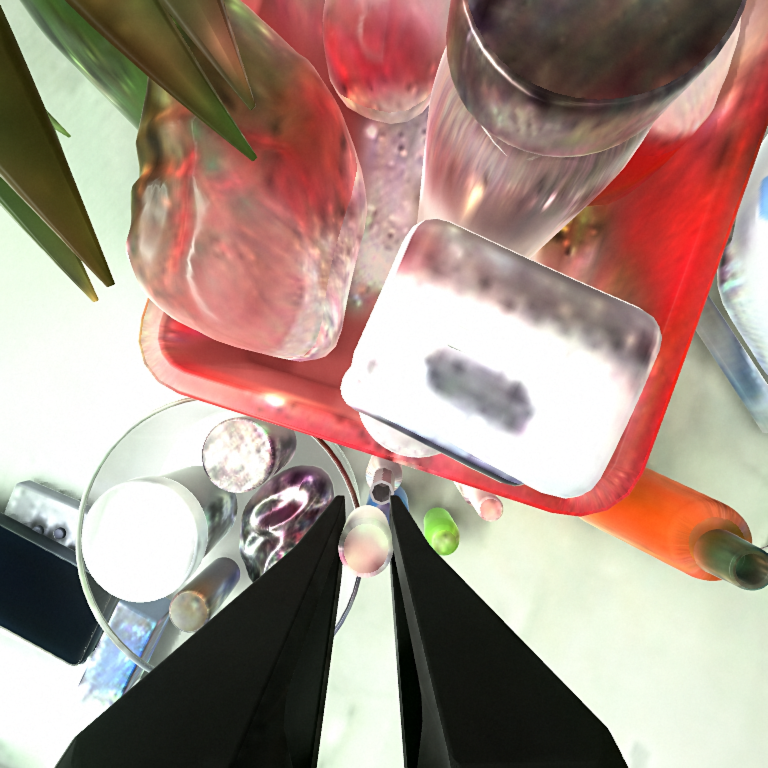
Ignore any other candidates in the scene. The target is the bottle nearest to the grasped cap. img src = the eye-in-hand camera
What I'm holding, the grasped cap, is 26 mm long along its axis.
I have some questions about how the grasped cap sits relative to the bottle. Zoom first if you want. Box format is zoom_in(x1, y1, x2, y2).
zoom_in(270, 460, 430, 620)
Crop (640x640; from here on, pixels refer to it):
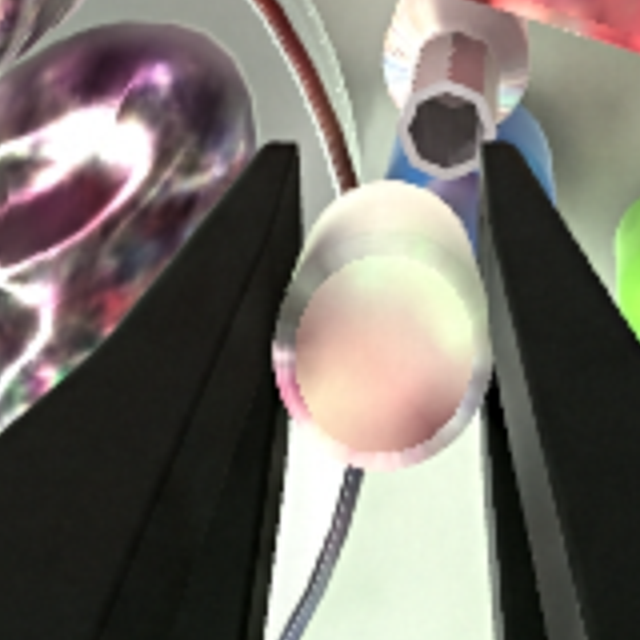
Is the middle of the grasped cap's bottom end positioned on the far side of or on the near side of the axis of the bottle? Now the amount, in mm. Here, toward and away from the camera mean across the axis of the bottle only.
Far side, 1.7 mm
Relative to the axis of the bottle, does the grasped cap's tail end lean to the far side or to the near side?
Near side
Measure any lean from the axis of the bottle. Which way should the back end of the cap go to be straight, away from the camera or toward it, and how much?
Away from the camera, 14 degrees.
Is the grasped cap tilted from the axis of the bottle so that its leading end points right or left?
Left
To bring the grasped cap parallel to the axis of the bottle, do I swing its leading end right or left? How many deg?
Right, 3°
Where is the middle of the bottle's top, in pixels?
(446, 130)
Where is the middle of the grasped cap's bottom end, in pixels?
(387, 271)
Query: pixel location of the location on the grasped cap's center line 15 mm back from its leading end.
(385, 313)
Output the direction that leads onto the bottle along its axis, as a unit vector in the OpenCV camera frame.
[0.04, 0.01, 1.00]
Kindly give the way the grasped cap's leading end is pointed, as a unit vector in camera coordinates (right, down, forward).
[-0.05, 0.25, 0.97]
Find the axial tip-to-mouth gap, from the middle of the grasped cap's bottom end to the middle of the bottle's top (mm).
35.3 mm
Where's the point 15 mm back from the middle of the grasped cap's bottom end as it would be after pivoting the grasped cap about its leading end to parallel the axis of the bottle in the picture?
(369, 358)
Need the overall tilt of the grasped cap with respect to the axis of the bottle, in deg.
15°
